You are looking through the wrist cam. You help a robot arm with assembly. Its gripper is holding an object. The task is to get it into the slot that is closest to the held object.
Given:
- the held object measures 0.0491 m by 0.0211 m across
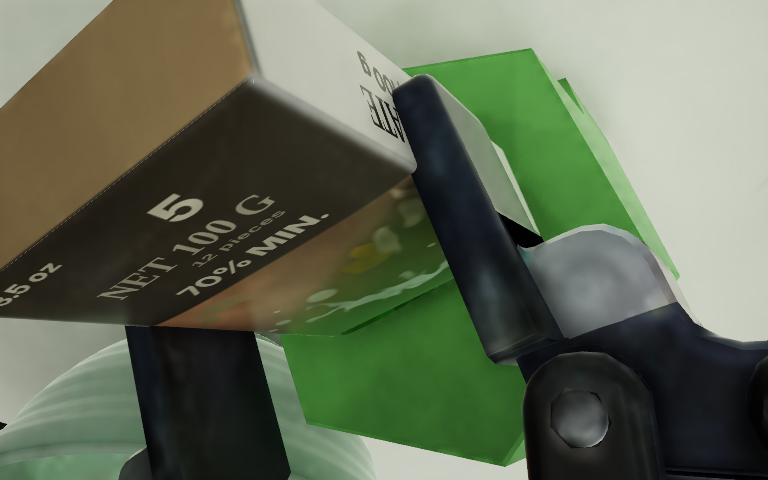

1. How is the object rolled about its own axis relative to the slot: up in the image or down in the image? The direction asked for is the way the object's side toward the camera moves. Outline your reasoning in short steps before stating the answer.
Across its leading end, its midline runs from [397, 202] to [429, 291]
Matched to the slot, that would run from [395, 203] to [431, 290]
So it's rolled about 3° down in the image
Answer: down
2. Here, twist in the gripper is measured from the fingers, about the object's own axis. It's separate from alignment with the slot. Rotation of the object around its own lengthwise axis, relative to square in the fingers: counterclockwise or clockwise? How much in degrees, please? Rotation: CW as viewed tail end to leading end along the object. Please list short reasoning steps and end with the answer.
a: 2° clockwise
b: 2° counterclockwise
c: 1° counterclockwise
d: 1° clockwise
Across its leading end, its midline runs from [397, 202] to [429, 291]
Square in the fingers, that would run from [396, 203] to [430, 291]
So it's rolled about 2° clockwise
Answer: a
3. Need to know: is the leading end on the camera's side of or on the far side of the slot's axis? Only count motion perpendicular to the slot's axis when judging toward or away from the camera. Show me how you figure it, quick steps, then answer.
Leading end at [413, 245], slot at [411, 246]
Gap along the axis ≈ 12.3 mm
Pushed straight in, it lands at [440, 253]
Its miss has a component of 30.1 px towards the camera
Scale that way ≈ 3.94 px/mm
Offset = 30.1 / 3.94 = 7.6 mm
Answer: camera's side
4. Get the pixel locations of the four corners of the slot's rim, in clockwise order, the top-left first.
[313, 255], [485, 144], [531, 234], [343, 340]
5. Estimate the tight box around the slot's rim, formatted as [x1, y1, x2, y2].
[313, 144, 531, 340]
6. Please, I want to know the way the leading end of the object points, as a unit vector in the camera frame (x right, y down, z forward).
[0.52, 0.16, 0.84]
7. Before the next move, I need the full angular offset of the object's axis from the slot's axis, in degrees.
1°
